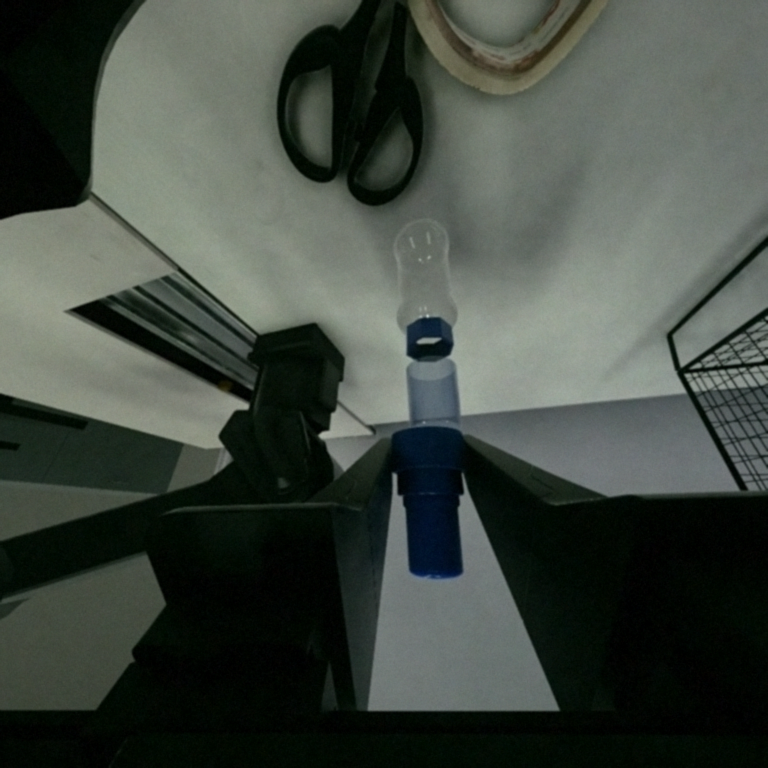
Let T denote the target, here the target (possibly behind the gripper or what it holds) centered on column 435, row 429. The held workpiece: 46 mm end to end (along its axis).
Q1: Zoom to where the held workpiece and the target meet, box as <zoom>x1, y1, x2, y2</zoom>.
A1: <zoom>280, 390, 550, 660</zoom>
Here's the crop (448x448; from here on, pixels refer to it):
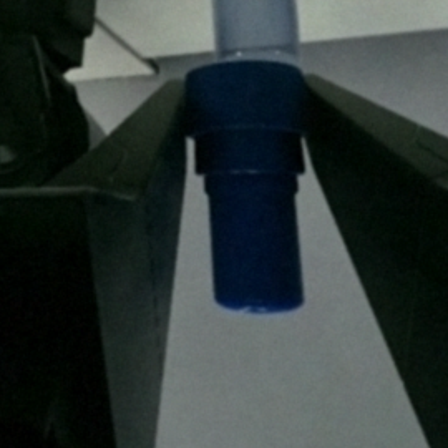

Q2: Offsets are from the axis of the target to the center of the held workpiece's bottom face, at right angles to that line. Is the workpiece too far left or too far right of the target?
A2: left

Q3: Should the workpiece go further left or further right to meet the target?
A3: right

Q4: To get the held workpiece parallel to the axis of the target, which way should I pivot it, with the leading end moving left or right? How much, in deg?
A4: 1 deg right

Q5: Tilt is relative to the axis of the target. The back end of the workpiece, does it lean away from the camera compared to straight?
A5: Yes

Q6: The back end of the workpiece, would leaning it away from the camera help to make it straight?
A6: No
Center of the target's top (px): (258, 66)
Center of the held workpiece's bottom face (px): (242, 76)
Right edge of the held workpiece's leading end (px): (302, 73)
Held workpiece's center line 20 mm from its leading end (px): (248, 165)
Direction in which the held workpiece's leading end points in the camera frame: [0.00, -0.90, 0.44]
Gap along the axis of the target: 2.8 mm
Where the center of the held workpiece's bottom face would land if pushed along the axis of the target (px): (241, 64)
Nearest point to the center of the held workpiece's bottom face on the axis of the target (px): (259, 77)
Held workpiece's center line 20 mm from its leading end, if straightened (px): (247, 165)
